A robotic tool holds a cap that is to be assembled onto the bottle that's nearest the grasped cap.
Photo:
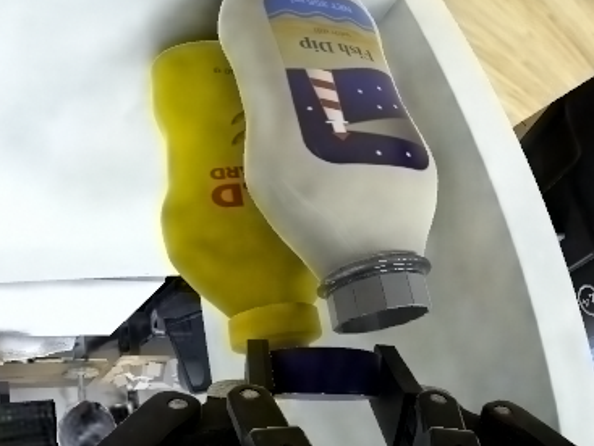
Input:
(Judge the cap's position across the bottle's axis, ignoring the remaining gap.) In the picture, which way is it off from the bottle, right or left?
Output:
left

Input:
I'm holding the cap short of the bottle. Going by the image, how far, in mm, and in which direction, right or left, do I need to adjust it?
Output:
22.7 mm, right

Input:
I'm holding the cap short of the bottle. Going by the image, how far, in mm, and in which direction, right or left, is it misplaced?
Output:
22.7 mm, left

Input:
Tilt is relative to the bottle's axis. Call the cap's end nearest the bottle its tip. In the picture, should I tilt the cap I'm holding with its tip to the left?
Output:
Yes

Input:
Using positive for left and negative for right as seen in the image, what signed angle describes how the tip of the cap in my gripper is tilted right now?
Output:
-12°
